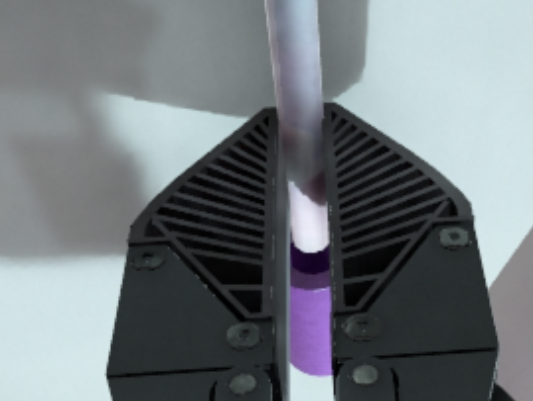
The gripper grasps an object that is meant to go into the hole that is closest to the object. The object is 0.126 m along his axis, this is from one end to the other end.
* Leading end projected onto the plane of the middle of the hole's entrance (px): x=312, y=244
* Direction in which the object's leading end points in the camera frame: [0.00, 0.57, 0.82]
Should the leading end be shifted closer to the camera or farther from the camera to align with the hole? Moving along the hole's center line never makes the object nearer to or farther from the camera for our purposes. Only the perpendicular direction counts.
Closer
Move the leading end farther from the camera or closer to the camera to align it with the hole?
Closer
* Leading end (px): x=312, y=242
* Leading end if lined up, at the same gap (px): x=312, y=251
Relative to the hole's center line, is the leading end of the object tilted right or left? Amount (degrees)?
Left, 1 deg
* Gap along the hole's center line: 0.8 mm
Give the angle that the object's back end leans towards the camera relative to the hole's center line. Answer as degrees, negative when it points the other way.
0
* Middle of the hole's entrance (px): x=312, y=253
